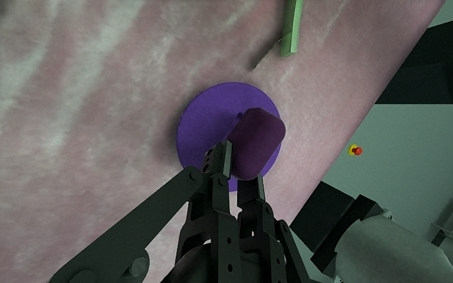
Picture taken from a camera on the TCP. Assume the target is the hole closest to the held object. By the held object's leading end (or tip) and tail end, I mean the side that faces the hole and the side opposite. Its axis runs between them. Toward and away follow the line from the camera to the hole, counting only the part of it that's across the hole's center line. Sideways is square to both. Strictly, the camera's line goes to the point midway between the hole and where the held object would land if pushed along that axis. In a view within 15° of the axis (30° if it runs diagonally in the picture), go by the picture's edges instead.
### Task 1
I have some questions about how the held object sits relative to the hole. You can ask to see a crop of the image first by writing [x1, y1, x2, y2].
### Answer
[190, 80, 310, 200]
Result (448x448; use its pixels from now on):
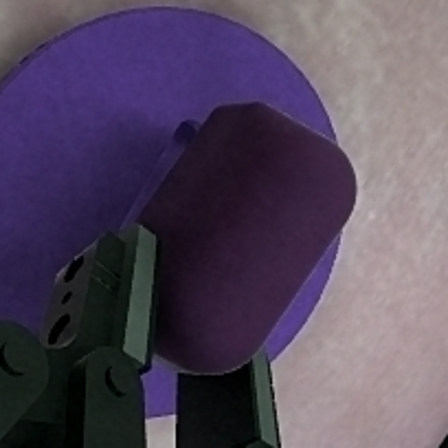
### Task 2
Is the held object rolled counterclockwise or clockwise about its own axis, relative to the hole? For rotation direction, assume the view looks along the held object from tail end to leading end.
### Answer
clockwise
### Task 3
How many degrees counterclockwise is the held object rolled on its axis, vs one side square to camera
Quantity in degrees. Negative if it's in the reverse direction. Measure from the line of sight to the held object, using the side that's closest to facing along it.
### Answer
-16.9
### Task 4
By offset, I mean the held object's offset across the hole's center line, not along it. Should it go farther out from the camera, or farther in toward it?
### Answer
Farther out from the camera, 7 mm.
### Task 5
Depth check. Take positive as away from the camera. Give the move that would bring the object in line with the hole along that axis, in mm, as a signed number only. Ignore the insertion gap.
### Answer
+7
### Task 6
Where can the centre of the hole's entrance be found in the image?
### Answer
(168, 229)
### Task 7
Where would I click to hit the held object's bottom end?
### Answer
(188, 227)
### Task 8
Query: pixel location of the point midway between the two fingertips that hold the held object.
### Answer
(169, 308)
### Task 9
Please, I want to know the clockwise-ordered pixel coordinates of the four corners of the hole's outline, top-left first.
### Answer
(185, 113), (256, 161), (153, 337), (77, 301)
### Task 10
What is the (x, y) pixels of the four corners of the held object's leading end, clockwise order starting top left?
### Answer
(221, 96), (288, 161), (156, 354), (76, 301)
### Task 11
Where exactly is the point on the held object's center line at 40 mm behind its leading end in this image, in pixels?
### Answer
(277, 259)
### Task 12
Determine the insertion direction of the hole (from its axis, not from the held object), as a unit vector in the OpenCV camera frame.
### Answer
[-0.30, -0.23, 0.93]
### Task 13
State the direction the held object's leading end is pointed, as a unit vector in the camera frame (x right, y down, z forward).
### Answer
[-0.36, -0.16, 0.92]
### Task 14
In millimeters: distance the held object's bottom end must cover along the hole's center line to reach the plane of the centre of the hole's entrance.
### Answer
25 mm
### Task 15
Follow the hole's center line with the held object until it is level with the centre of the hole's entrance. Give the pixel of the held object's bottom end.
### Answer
(156, 208)
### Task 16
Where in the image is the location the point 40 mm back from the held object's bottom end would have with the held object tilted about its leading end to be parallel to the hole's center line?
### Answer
(267, 273)
